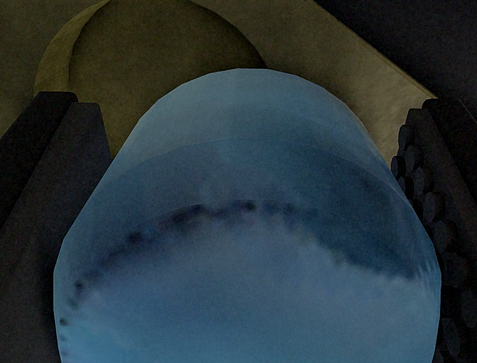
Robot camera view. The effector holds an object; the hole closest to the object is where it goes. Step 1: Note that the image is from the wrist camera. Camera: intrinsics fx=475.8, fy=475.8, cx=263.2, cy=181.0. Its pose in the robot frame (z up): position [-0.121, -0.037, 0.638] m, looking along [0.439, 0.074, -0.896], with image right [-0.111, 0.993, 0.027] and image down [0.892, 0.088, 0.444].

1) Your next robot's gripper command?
Move the object 0.016 m to the left and 0.003 m nearer to the camera. Then slide it straight in.
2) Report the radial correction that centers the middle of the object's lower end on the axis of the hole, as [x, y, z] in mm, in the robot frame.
[-5.0, -15.8, 0.0]
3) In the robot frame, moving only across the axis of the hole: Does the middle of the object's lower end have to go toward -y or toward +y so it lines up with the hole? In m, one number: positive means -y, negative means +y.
0.016
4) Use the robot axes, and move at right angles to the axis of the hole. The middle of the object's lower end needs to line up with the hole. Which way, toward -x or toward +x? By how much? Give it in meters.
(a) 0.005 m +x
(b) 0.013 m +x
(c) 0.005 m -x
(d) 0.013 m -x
c
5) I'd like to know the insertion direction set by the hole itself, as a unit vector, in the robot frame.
[0.00, 0.00, -1.00]
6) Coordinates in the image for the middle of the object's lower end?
(250, 201)
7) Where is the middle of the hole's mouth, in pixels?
(158, 123)
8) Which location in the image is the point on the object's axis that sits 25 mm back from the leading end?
(248, 321)
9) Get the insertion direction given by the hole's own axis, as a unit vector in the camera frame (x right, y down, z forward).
[-0.03, -0.44, 0.90]
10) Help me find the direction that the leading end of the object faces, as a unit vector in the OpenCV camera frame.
[-0.02, -0.44, 0.90]
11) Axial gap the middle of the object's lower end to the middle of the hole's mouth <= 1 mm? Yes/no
No
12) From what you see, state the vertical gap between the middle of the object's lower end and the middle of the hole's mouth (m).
0.015 m
